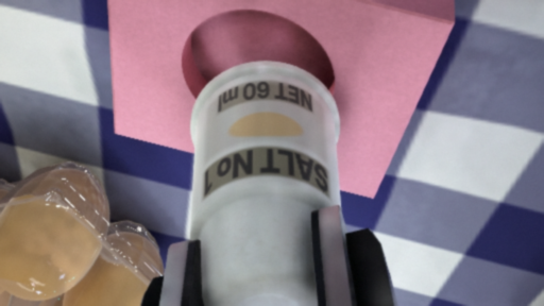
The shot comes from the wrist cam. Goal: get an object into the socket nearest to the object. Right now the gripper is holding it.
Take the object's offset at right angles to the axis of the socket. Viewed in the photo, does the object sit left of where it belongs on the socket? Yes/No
No

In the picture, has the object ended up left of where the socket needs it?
No

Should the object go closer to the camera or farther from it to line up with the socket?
Closer

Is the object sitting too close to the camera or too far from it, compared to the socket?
Too far

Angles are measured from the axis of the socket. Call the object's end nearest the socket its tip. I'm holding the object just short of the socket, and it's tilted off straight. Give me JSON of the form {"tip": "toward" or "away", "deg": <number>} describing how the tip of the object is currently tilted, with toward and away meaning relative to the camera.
{"tip": "away", "deg": 11.6}
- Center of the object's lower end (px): (265,125)
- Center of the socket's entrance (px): (256,77)
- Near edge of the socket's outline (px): (275,14)
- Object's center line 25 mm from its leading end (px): (266,177)
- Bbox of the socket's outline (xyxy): [181, 9, 334, 133]
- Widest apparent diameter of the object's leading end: 148 px
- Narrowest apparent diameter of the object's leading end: 121 px
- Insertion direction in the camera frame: [0.19, -0.71, 0.68]
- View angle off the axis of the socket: 40.6 deg
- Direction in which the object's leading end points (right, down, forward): [-0.02, -0.60, 0.80]
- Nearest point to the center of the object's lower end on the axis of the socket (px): (251,94)
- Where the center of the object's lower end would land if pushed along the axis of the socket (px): (270,107)
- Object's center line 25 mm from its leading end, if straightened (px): (247,186)
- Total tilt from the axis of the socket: 14.8 deg
